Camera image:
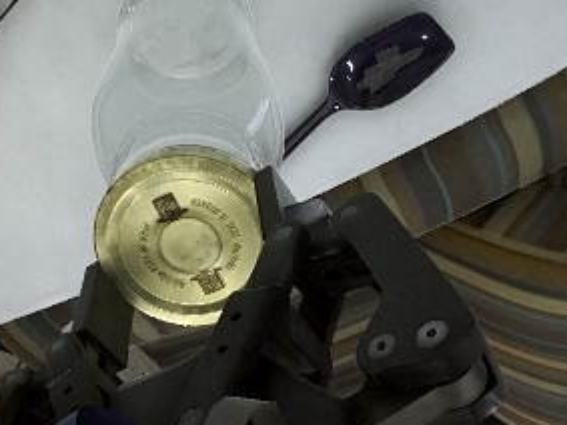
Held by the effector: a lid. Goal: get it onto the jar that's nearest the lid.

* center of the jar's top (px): (189, 200)
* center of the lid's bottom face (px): (191, 232)
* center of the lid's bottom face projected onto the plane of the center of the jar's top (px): (191, 200)
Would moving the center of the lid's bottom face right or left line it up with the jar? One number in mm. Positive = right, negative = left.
-0.6
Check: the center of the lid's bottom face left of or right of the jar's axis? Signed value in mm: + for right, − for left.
0.6
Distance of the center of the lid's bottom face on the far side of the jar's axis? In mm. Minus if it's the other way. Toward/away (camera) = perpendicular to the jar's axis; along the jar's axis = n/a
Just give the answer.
0.1
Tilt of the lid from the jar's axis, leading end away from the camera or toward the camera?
away
